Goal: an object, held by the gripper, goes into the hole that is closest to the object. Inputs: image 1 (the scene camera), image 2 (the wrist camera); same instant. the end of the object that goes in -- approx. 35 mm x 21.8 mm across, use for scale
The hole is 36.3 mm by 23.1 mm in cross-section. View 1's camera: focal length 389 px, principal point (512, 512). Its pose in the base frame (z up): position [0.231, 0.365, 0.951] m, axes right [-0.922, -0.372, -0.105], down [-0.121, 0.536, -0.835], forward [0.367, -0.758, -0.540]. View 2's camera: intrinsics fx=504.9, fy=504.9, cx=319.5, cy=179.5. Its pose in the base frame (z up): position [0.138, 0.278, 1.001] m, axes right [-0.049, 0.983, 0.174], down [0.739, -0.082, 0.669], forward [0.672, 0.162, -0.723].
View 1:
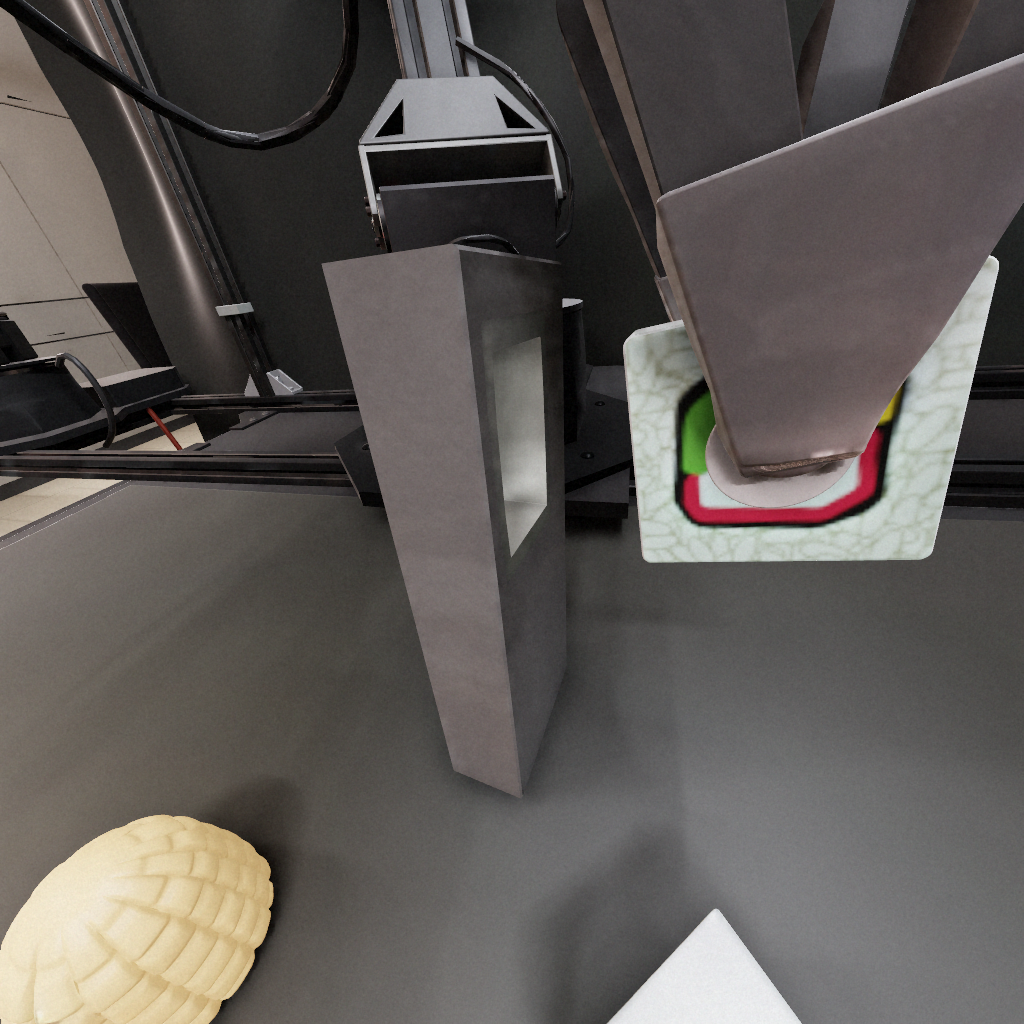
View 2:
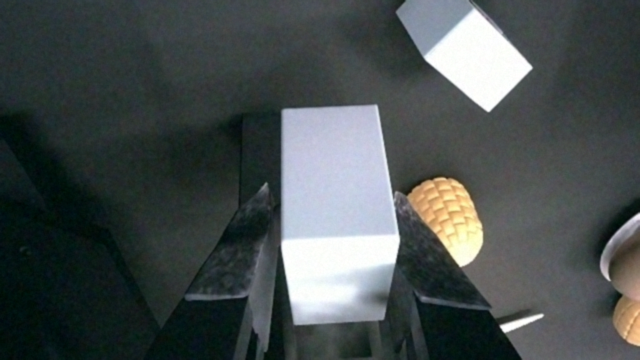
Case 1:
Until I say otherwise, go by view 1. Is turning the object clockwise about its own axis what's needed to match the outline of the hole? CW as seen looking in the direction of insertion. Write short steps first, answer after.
Across its leading end, its midline runs from (626, 333) to (643, 533)
Matched to the hole, that would run from (625, 333) to (644, 531)
So it's rolled about 3° clockwise
Answer: no
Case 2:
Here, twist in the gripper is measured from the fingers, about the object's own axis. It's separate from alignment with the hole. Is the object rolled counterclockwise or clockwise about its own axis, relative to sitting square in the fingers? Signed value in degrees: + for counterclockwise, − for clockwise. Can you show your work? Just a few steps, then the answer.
Across its leading end, its midline runs from (626, 333) to (643, 533)
Square in the fingers, that would run from (626, 333) to (643, 535)
So it's rolled about 3° counterclockwise
Answer: 3
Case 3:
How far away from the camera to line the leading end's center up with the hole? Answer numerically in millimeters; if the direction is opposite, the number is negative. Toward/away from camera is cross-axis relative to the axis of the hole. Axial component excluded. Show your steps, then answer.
View 1: leading end at (635, 443), hole at (525, 447)
View 2: leading end at (334, 258), hole at (332, 298)
Let g be the gap along the axis, d the offset away from view 1's camera, and s the offset downward in view 1
s ≈ -1.8 mm
In view 1 it looks 18.8 mm out along the axis: 0.94 g + 0.35 d = 18.8
In view 2 it looks -0.8 mm across the axis (right is positive): -0.99 d + 0.14 s = -0.8
Solving: g = 19.8 mm, d = 0.6 mm
Answer: -0.6
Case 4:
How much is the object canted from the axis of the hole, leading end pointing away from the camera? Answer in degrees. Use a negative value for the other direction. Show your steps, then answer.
If it were straight, the object would be seen about 85° from end-on
It's seen about 87° from end-on
Its back end leans 87 - 85 = 2° farther from the camera, so its leading end points closer to the camera
Answer: -2
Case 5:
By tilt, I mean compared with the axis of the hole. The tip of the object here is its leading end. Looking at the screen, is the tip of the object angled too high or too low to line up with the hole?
Too low
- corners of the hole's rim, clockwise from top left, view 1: (490, 353), (541, 336), (547, 504), (509, 559)
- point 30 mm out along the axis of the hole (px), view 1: (699, 458)
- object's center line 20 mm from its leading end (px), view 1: (773, 427)
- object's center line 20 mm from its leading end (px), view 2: (334, 212)
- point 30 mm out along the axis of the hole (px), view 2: (340, 225)
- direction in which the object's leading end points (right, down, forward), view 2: [0.02, 0.62, 0.79]
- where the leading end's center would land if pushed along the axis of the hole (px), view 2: (329, 303)
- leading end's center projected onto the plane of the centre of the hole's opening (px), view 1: (527, 437)
